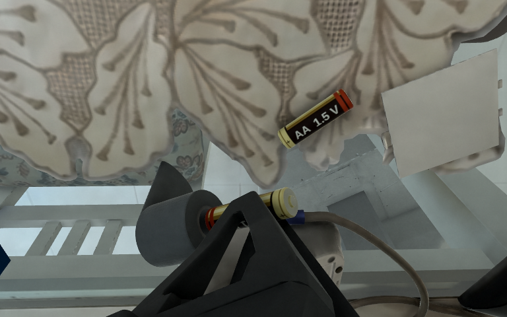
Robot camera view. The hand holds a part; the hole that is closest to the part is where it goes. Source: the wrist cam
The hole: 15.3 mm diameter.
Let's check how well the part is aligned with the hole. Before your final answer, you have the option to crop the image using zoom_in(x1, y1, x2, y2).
zoom_in(170, 160, 300, 290)
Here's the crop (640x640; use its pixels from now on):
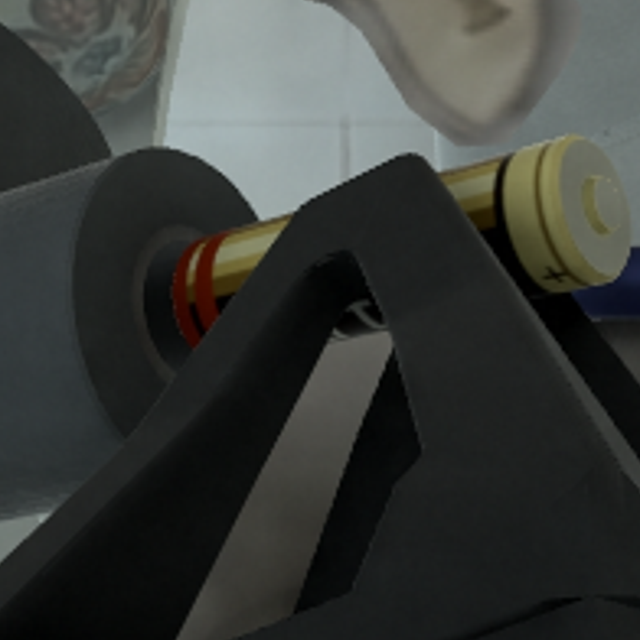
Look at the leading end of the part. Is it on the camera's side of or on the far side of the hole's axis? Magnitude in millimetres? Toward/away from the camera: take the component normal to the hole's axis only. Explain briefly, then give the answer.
Leading end at (212, 302), hole at (190, 309)
Gap along the axis ≈ 1.5 mm
Pushed straight in, it lands at (202, 304)
Its miss has a component of 12.4 px away from the camera
Scale that way ≈ 5.8 px/mm
Offset = 12.4 / 5.8 = 2.1 mm
Answer: 2.1 mm to the far side
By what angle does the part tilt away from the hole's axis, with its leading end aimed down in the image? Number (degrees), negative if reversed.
0
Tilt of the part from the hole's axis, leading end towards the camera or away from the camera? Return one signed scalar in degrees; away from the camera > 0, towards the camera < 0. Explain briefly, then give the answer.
If it were straight, the part would be seen about 52° from end-on
It's seen about 48° from end-on
Its tail end leans 52 - 48 = 4° towards the camera, so its leading end points away from the camera
Answer: 4
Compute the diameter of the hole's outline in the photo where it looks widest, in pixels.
141
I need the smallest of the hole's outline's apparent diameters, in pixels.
89
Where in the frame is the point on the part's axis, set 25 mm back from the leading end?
(394, 256)
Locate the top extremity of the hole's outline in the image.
(175, 240)
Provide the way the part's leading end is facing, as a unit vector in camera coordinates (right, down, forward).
[-0.80, 0.29, 0.52]
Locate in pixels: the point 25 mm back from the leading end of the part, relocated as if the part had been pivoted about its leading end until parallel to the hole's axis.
(402, 254)
